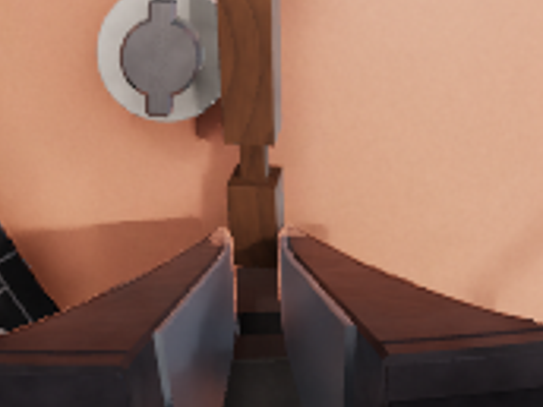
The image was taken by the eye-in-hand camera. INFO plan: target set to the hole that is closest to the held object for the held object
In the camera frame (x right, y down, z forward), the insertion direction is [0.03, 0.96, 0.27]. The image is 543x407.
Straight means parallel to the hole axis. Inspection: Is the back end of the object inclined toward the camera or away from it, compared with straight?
The back end is inclined 13° toward the camera.
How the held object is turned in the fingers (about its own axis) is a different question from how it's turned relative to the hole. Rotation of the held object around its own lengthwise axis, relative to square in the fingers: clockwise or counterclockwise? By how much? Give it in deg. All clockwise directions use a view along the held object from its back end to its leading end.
Can't tell exactly from this view: probably between 39° clockwise and 7° clockwise. I'd look again from closer, or from another side.
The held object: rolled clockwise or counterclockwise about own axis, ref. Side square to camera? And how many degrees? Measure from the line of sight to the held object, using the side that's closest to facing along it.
Unclear from this view: somewhere between 36° clockwise and 4° clockwise. A closer look or another angle would help.
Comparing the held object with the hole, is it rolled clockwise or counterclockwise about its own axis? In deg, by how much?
Can't tell exactly from this view: somewhere between 24° clockwise and 8° counterclockwise. I'd look again from closer, or from another side.
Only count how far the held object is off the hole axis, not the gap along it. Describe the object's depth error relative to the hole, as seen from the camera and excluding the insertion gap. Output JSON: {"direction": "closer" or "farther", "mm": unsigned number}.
{"direction": "farther", "mm": 3.4}
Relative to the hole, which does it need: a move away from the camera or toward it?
toward
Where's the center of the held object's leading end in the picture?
(258, 255)
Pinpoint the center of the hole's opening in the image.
(262, 323)
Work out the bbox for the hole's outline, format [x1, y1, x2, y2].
[236, 310, 287, 335]
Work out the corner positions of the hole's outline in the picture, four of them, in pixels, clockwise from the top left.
(238, 312), (286, 310), (287, 333), (236, 335)
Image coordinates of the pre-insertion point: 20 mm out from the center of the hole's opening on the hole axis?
(257, 238)
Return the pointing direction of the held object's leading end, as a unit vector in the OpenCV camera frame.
[0.01, 0.88, 0.47]
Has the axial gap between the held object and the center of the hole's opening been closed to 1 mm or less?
no
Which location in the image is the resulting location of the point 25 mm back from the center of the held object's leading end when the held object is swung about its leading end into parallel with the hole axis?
(252, 142)
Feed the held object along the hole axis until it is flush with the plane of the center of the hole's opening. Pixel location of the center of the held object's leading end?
(262, 316)
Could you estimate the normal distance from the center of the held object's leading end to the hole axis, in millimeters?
3.4 mm
